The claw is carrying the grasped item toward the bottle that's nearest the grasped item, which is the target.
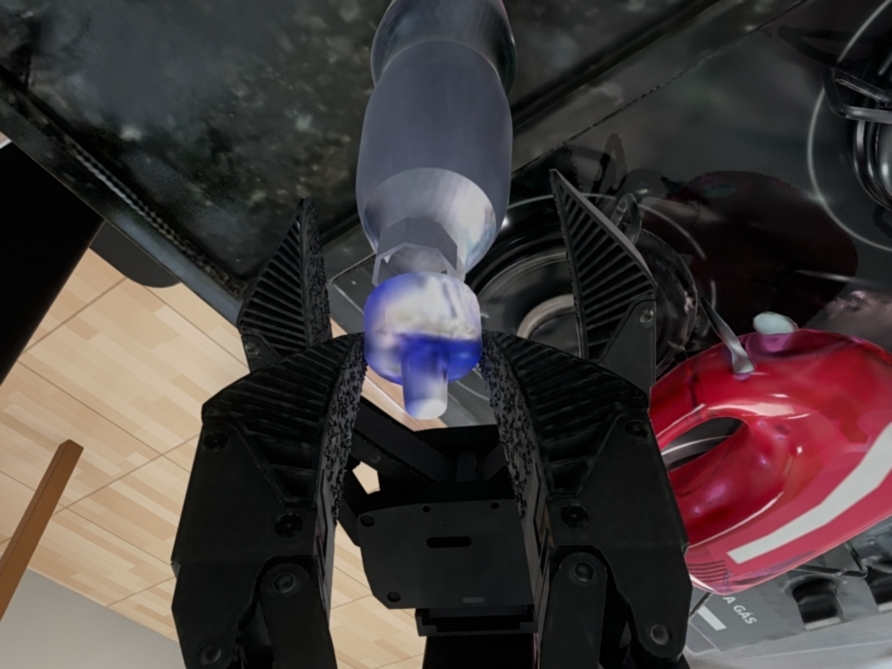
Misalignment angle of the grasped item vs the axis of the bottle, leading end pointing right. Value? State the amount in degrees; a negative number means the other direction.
-5.8
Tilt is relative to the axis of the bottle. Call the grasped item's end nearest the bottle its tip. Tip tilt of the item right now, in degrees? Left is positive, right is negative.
+5.8°
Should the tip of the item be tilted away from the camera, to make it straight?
Yes
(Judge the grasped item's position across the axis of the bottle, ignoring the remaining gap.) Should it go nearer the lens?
No
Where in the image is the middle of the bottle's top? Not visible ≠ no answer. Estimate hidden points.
(413, 277)
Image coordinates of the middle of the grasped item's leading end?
(421, 309)
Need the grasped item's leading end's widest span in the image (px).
115 px
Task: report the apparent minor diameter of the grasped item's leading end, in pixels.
75 px
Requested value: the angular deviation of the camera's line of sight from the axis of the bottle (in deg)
39.0°
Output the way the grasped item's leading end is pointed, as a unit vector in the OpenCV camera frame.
[-0.05, -0.78, 0.63]
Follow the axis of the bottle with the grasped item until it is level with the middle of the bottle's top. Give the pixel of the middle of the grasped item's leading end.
(425, 261)
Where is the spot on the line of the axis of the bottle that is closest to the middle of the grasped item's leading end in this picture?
(408, 325)
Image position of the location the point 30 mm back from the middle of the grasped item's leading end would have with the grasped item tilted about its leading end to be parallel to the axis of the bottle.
(414, 394)
